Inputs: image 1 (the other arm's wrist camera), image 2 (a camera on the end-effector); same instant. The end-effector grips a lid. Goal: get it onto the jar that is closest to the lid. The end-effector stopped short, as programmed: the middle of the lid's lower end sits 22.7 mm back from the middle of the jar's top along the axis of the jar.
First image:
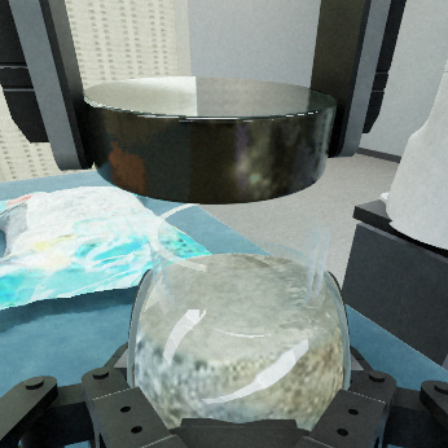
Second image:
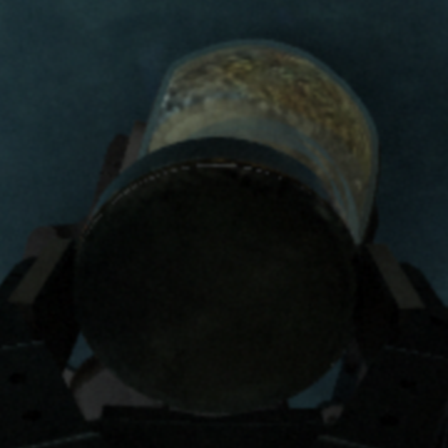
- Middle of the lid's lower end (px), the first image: (212, 158)
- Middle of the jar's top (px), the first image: (238, 227)
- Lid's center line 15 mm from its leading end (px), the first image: (212, 101)
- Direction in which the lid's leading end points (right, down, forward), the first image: [-0.03, 0.79, 0.61]
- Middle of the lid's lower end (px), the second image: (218, 266)
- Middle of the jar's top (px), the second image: (250, 236)
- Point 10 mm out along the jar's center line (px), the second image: (251, 249)
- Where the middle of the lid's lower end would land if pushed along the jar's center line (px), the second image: (219, 234)
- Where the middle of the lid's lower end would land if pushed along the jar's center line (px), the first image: (214, 229)
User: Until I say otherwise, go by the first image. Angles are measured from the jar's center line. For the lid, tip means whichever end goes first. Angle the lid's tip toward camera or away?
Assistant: toward
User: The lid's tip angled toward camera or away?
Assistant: away
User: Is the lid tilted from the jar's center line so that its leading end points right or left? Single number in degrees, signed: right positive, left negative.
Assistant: -1
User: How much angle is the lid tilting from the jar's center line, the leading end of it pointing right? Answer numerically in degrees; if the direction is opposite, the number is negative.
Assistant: -1
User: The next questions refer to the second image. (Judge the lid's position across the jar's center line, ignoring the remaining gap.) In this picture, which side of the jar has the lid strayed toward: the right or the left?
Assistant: It has strayed toward the left.
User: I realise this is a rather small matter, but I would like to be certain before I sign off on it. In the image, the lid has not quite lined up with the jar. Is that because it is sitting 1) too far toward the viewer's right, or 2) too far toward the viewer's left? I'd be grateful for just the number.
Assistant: 2
